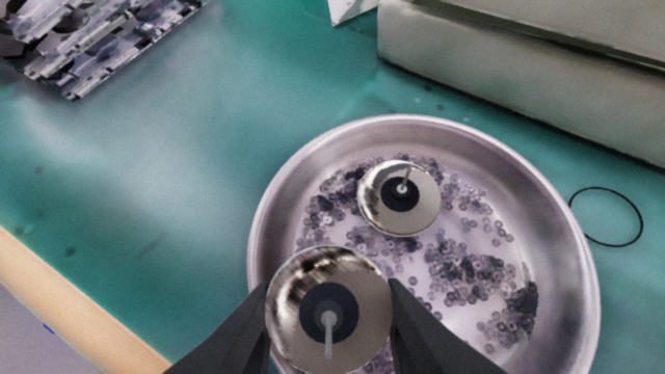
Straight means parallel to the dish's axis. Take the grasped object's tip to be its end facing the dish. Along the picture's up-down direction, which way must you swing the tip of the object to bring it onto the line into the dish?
Downward
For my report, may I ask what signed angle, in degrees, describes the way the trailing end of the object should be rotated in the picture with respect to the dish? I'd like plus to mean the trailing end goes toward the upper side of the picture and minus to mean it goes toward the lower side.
+26°
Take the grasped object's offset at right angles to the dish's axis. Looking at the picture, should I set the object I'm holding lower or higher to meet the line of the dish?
higher
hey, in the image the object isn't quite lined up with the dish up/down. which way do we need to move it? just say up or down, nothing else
up
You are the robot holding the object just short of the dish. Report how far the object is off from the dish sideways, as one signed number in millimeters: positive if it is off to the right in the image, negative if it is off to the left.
-34.1 mm
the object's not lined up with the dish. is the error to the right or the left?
to the left
